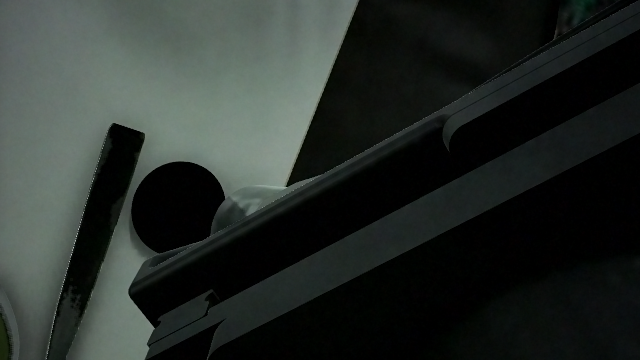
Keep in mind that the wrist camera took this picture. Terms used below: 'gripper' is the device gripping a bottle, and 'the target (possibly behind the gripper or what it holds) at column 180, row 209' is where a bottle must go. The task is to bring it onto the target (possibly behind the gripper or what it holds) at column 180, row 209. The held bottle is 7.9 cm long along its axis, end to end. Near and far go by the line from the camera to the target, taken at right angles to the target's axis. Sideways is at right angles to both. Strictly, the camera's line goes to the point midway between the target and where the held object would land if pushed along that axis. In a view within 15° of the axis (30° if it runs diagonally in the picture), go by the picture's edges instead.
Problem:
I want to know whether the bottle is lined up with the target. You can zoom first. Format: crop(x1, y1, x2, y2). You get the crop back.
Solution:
crop(0, 10, 350, 360)
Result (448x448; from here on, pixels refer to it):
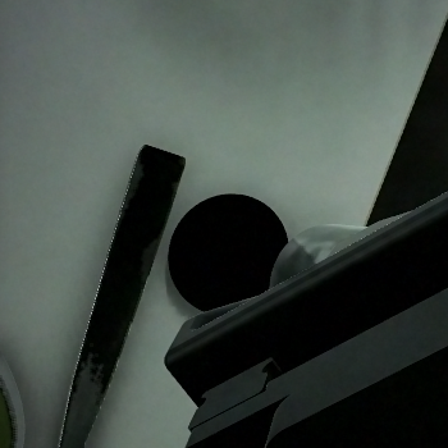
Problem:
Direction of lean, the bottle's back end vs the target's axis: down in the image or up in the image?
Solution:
up
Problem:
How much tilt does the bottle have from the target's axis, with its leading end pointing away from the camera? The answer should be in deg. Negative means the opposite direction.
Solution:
3
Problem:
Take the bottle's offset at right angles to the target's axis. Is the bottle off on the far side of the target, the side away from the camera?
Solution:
Yes
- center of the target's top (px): (231, 255)
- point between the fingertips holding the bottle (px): (401, 296)
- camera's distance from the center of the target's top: 22.5 cm
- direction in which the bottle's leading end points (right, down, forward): [-0.48, -0.03, 0.88]
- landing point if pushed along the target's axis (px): (298, 272)
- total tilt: 5°
